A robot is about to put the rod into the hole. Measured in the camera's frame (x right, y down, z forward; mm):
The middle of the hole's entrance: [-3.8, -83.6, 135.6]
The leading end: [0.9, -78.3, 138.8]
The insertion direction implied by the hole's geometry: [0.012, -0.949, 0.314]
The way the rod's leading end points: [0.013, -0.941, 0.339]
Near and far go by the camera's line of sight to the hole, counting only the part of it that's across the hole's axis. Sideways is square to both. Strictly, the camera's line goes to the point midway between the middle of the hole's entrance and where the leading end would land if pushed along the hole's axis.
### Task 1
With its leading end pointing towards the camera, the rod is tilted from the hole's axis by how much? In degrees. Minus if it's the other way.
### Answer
-1
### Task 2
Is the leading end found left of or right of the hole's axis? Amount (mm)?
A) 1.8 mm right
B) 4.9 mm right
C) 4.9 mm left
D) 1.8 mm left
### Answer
B
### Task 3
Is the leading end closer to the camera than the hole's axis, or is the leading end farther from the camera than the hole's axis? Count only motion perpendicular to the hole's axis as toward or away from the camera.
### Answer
Farther
